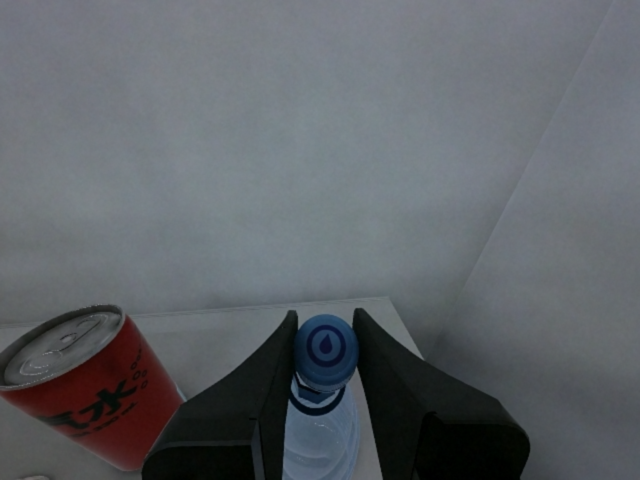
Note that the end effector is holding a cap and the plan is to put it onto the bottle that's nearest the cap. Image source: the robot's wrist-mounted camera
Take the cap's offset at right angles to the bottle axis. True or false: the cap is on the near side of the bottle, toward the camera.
False
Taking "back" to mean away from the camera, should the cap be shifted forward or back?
forward
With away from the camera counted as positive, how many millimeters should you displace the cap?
-2.3 mm
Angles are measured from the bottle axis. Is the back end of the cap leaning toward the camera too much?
Yes
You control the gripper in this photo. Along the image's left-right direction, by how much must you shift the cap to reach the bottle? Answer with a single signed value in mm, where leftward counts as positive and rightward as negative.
+4.4 mm
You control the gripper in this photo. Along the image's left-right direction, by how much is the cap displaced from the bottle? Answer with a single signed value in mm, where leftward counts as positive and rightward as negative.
-4.4 mm
